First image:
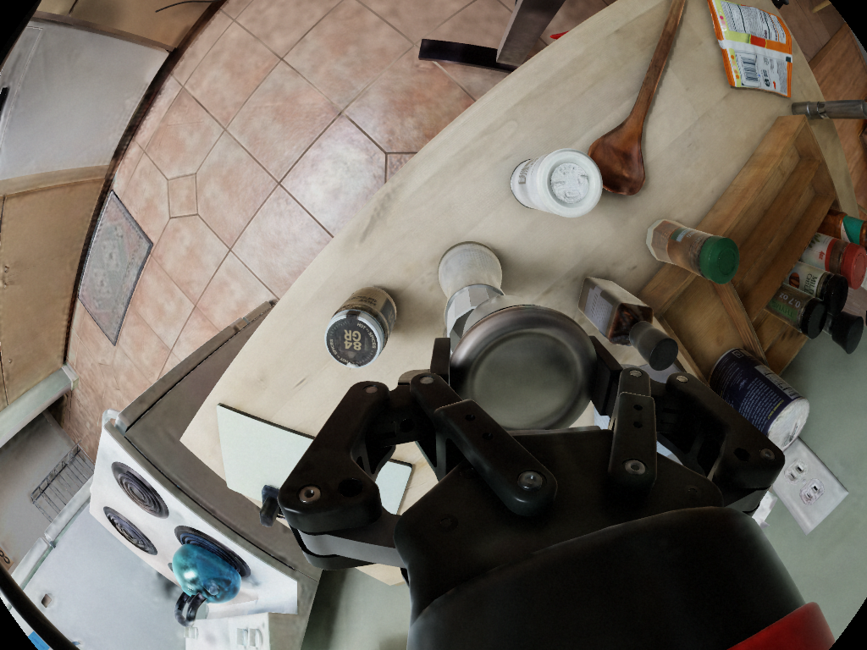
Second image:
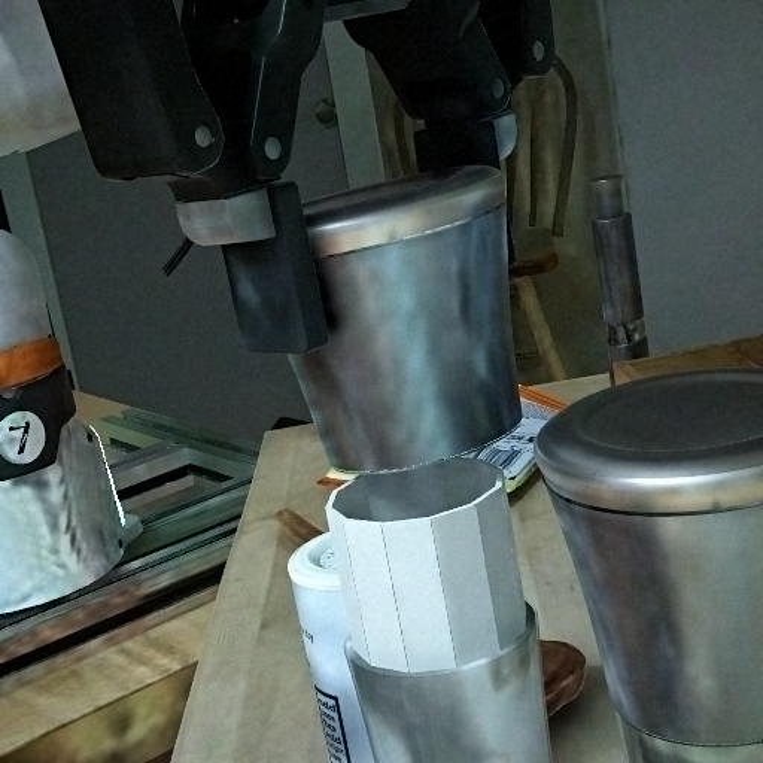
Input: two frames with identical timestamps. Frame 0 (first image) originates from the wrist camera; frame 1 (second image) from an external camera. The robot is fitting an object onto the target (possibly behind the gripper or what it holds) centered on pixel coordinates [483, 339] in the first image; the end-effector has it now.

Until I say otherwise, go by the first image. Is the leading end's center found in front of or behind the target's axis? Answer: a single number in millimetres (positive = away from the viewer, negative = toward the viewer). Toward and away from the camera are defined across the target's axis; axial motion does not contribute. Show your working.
The first image: leading end at (505,336), target at (483,339)
The second image: leading end at (425,439), target at (414,488)
Let g be the gap along the axis, d the offset away from the first image's camera, and s the offset to the right in the first image
s ≈ 12.9 mm
In the first image it looks 1.0 mm out along the axis: 0.42 g + 0.91 d - 0.07 s = 1.0
In the second image it looks 11.2 mm out along the axis: 0.94 g - 0.16 d + 0.3 s = 11.2
Solving: g = 7.6 mm, d = -1.4 mm
=> -1.4

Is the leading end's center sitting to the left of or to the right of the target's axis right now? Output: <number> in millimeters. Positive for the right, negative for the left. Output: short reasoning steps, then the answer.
Leading end at (505,336), target at (483,339)
Gap along the axis ≈ 7.6 mm
Pushed straight on, it lands at (503,331)
Its miss has a component of 21.9 px to the right
Scale that way ≈ 1.71 px/mm
Offset = 21.9 / 1.71 = 12.8 mm
=> 12.8

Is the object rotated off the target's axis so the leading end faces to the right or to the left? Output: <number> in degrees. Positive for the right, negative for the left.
-1

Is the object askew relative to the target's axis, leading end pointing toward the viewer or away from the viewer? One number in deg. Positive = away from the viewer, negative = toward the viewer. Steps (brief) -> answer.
Leading end at (505,336)
50 mm back along its center line: (521,374)
If it were straight, that would be at (521,382)
The difference has a component of 7.6 px toward the viewer
At about 1.93 px/mm, that's 7.6 / 1.93 = 3.9 mm
Its rear end leans asin(3.9 / 50) = 4° that way, so its leading end points away from the viewer
=> 4
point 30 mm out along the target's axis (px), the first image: (487,363)
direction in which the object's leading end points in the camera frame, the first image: [0.05, -0.30, 0.95]
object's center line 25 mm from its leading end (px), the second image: (401,341)
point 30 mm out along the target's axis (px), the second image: (392,367)
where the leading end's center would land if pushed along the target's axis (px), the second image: (430,469)
